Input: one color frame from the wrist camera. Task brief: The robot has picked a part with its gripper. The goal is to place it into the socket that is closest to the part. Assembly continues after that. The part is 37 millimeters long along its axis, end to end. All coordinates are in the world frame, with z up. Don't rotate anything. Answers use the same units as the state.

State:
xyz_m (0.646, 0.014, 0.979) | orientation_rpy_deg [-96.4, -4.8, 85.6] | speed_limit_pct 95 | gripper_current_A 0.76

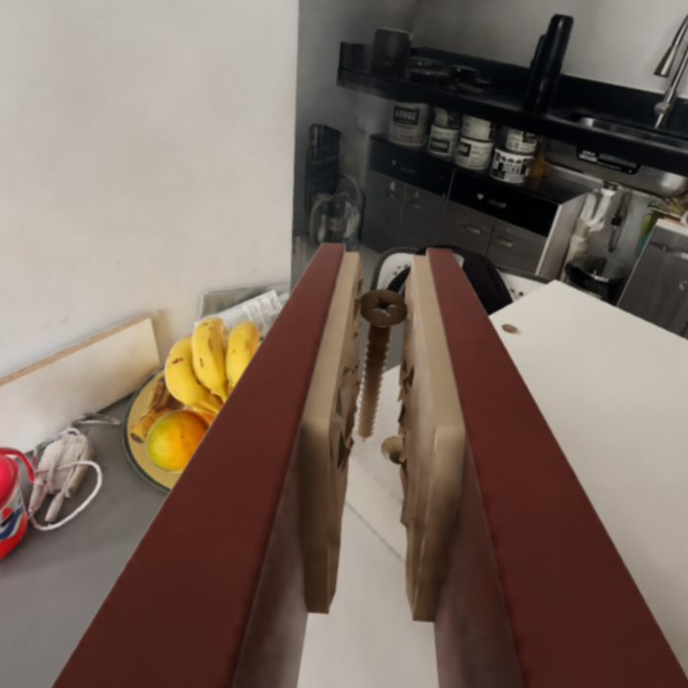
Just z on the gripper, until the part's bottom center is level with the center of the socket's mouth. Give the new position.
(0.646, 0.014, 0.975)
